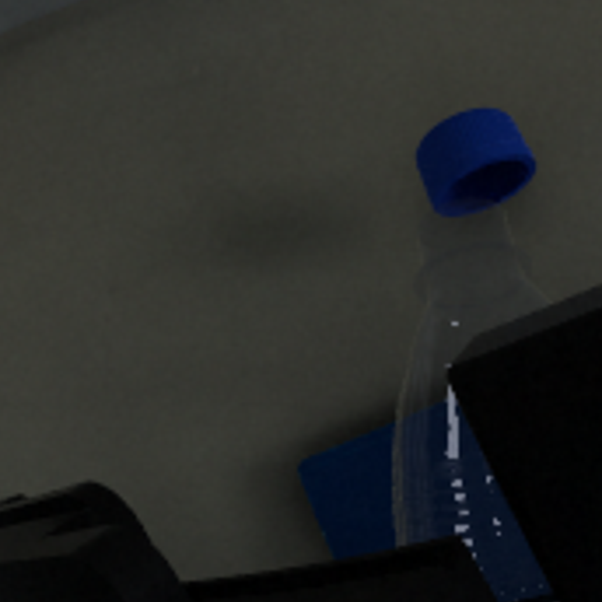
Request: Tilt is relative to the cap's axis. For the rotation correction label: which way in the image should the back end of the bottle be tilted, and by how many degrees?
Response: Right, 8°
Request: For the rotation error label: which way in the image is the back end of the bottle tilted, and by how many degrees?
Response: Left, 8°
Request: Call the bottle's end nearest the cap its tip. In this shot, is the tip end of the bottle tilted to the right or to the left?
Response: It's tilted to the right.
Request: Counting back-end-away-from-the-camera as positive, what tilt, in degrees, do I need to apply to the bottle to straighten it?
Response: 13 degrees
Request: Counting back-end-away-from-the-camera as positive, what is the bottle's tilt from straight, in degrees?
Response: -13 degrees
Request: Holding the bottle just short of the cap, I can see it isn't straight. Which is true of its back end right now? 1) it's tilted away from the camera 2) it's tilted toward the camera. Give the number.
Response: 2
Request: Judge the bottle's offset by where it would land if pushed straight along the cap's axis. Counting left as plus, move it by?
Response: -10 mm
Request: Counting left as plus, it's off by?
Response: 10 mm
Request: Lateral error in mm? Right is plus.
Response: -10 mm
